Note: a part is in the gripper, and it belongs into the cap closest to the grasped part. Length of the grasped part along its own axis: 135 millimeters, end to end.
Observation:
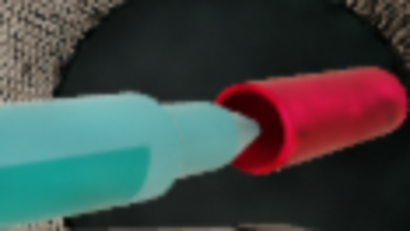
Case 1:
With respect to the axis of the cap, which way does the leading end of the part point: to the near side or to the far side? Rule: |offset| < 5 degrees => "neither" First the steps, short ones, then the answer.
If it were straight, the part would be seen about 35° from end-on
It's seen about 28° from end-on
Its rear end leans 35 - 28 = 7° to the near side, so its leading end points to the far side
Answer: Far side
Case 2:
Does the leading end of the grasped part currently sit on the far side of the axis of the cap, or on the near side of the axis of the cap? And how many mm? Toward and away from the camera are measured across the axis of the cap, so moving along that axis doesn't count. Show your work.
Leading end at [252, 129], cap at [248, 128]
Gap along the axis ≈ 6.0 mm
Pushed straight in, it lands at [272, 124]
Its miss has a component of 23.9 px to the near side
Scale that way ≈ 4.89 px/mm
Offset = 23.9 / 4.89 = 4.9 mm
Answer: 4.9 mm to the near side
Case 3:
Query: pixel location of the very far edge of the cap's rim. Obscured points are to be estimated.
[216, 136]
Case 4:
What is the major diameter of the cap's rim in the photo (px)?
80
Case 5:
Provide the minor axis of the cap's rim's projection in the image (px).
66
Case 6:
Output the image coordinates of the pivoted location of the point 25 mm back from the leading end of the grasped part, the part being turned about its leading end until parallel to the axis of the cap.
[159, 150]
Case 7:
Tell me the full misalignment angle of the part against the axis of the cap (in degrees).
7
